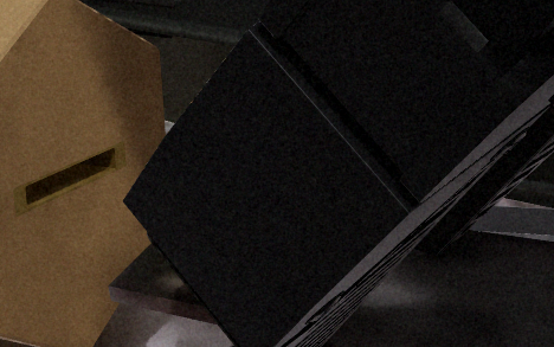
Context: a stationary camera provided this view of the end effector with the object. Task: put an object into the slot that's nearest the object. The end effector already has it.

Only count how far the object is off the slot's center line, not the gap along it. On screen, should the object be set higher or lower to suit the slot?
higher

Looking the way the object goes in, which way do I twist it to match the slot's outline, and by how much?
Clockwise, 11°

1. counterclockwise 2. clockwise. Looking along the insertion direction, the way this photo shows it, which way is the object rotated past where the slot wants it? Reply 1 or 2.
1

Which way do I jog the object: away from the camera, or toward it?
toward

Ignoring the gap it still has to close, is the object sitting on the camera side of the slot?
No

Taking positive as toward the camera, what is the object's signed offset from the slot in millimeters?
-11.2 mm
